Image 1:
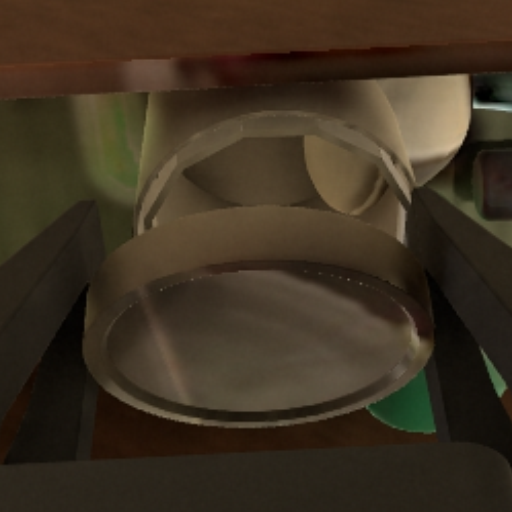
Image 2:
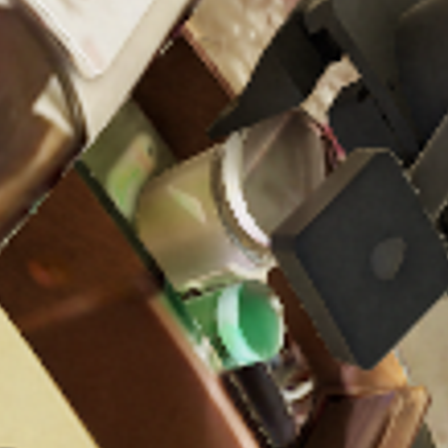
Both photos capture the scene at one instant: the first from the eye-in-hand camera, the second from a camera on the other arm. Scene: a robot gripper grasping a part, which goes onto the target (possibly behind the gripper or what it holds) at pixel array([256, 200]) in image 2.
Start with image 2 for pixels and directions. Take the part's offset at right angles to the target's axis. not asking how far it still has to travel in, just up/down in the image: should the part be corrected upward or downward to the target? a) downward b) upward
a

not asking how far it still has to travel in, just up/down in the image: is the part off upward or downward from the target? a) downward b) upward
b

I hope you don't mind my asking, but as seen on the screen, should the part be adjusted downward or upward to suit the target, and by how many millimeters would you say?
Downward, 4.0 mm

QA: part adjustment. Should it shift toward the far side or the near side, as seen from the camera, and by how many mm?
Far side, 1.2 mm

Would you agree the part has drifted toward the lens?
Yes

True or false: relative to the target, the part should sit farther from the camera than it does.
True

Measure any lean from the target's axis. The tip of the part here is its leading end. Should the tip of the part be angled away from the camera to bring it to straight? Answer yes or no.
no

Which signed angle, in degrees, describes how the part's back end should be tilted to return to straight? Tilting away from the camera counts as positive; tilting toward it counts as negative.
+18°

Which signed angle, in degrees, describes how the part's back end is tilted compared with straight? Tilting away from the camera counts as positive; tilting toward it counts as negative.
-18°

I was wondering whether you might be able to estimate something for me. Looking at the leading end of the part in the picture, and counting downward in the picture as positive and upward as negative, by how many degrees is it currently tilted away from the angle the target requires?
-6°

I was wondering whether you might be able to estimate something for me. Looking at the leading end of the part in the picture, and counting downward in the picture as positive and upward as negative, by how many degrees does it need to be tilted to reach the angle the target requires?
+6°

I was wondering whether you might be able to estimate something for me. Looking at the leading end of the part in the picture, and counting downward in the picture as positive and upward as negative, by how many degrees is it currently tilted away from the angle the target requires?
-6°
